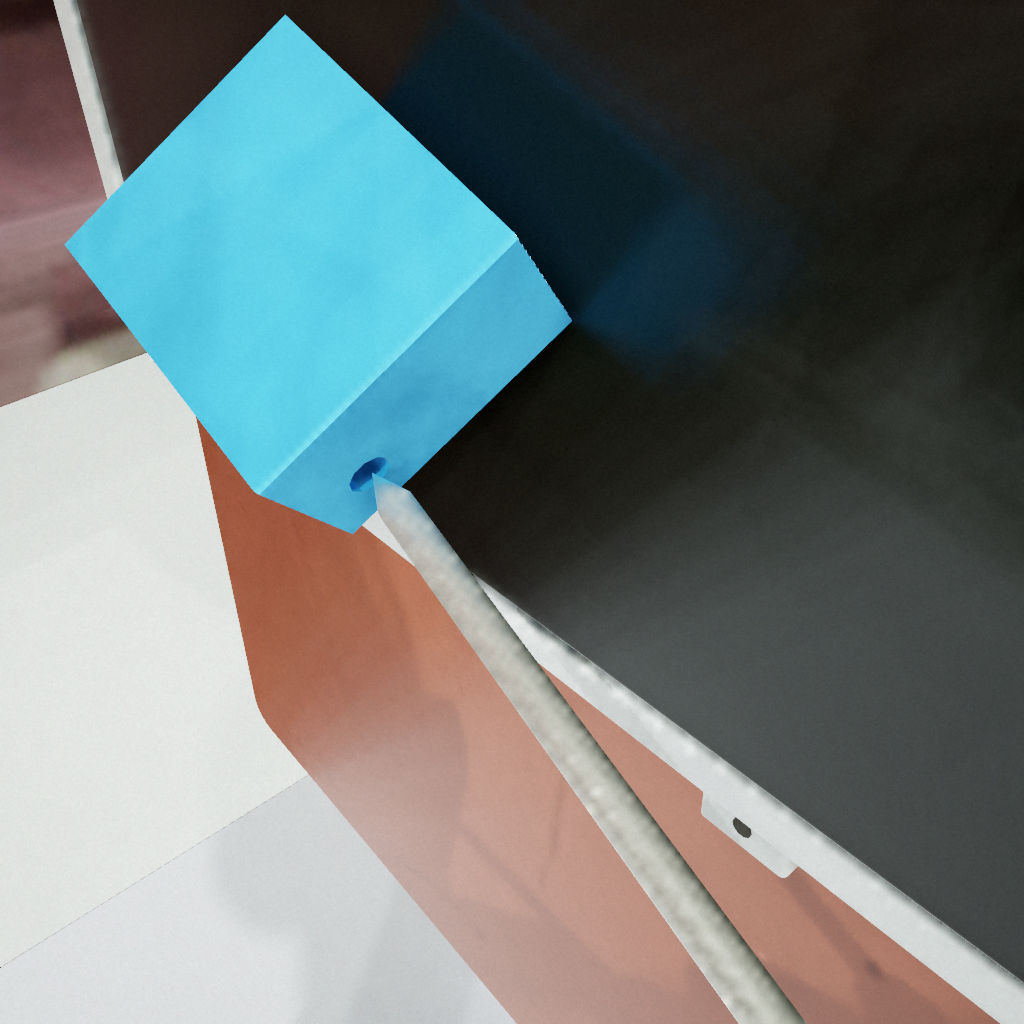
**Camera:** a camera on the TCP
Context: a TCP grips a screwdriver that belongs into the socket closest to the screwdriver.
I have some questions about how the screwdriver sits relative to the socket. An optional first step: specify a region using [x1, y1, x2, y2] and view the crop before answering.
[320, 410, 500, 590]
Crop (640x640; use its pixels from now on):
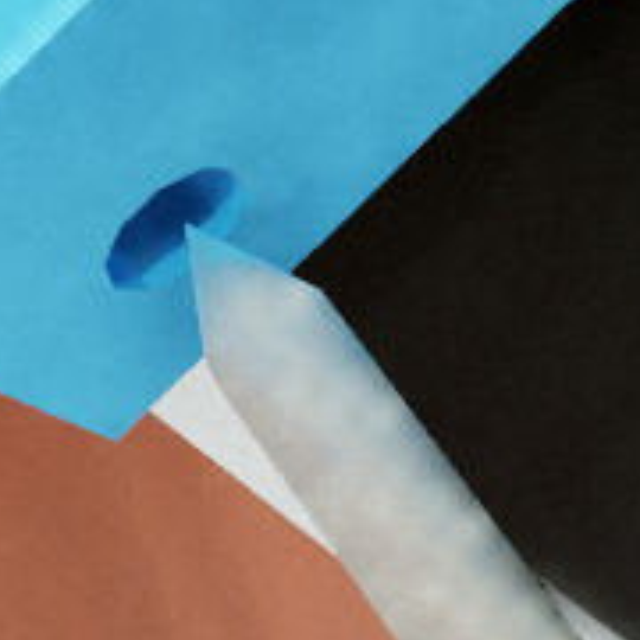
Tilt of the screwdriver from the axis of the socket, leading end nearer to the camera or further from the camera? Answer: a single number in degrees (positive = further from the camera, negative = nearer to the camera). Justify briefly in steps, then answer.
Leading end at (184, 222)
10 mm back along its center line: (328, 420)
If it were straight, that would be at (355, 426)
The difference has a component of 18.4 px nearer to the camera
At about 12.53 px/mm, that's 18.4 / 12.53 = 1.5 mm
Its back end leans asin(1.5 / 10) = 9° that way, so its leading end points further from the camera
So: 9
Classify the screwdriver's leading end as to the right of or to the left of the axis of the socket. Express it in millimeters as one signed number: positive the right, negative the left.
0.4
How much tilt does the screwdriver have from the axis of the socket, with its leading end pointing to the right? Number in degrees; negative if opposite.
3
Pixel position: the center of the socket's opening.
(176, 229)
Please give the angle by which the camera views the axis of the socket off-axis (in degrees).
62°
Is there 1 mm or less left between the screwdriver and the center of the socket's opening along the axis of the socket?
yes
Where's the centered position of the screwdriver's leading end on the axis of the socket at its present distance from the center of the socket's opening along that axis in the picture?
(177, 230)
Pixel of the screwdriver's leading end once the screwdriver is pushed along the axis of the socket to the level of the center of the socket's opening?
(183, 221)
